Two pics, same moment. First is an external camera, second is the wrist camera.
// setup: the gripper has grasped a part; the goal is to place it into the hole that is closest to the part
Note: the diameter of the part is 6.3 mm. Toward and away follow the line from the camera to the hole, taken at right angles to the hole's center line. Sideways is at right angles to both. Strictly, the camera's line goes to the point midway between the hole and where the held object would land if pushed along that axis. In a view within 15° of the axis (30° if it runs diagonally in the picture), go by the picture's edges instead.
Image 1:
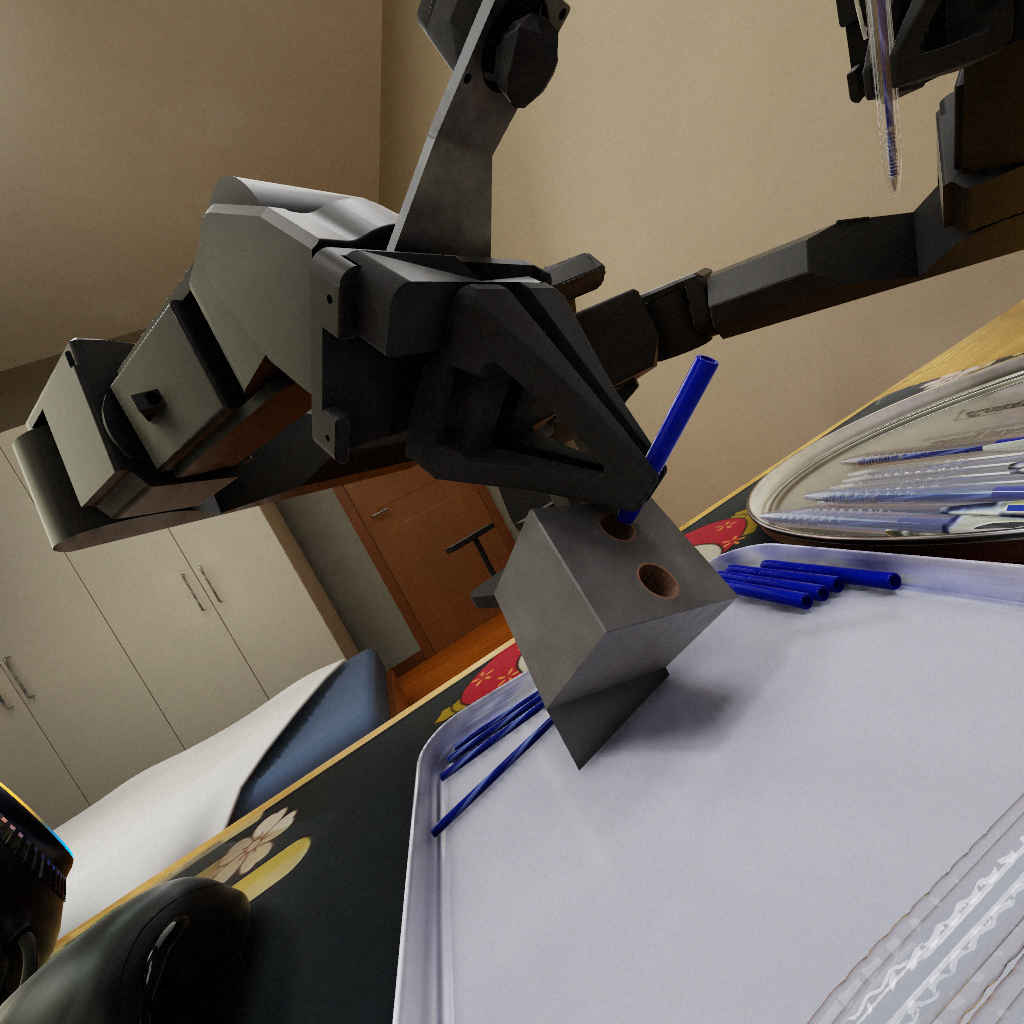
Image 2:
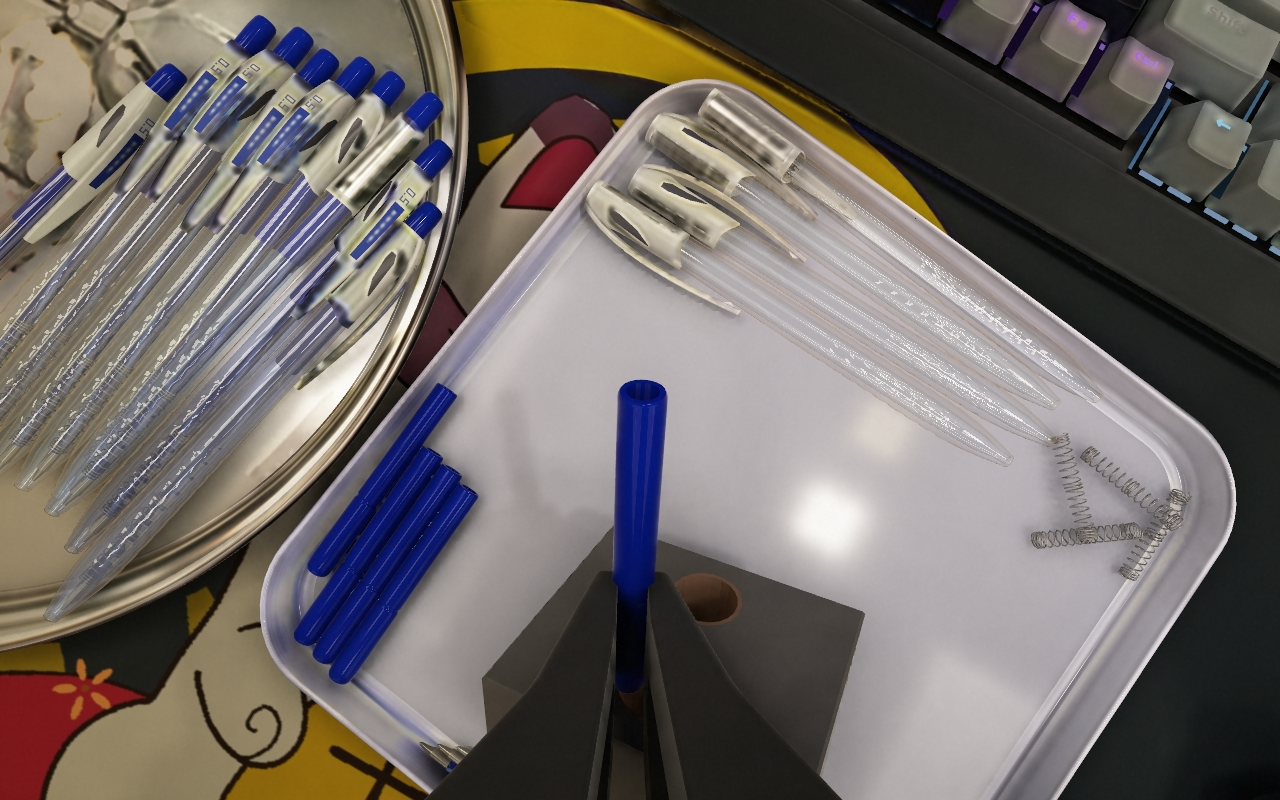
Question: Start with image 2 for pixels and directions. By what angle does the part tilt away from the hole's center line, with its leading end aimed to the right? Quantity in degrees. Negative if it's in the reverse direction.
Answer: 0

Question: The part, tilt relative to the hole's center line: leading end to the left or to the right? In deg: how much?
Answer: 0°

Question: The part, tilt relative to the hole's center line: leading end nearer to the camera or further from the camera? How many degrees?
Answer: further, 4°

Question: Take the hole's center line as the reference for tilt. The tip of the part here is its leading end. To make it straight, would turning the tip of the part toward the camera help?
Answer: Yes

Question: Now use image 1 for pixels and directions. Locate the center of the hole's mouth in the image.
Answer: (617, 526)

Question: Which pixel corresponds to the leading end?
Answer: (624, 520)

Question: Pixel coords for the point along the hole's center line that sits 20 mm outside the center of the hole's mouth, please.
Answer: (645, 480)

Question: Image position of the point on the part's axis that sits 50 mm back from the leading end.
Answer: (696, 381)

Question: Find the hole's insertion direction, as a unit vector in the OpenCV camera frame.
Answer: [-0.28, 0.72, 0.63]

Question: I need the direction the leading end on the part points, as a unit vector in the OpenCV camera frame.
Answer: [-0.23, 0.76, 0.61]

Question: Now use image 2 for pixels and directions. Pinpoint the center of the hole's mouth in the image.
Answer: (655, 685)

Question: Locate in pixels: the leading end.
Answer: (628, 681)

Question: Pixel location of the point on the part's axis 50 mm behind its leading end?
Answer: (641, 431)

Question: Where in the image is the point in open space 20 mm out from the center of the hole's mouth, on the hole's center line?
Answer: (661, 595)

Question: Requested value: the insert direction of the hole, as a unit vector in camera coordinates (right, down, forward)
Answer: [-0.04, 0.88, 0.47]

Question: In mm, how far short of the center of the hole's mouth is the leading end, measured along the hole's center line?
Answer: 0.6 mm

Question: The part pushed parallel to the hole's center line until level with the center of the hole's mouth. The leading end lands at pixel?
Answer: (628, 684)

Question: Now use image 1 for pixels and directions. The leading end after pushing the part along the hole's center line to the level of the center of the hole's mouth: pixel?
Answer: (623, 521)

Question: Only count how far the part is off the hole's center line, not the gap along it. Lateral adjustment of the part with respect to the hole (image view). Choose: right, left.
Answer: Left

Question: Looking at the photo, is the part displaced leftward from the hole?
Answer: No
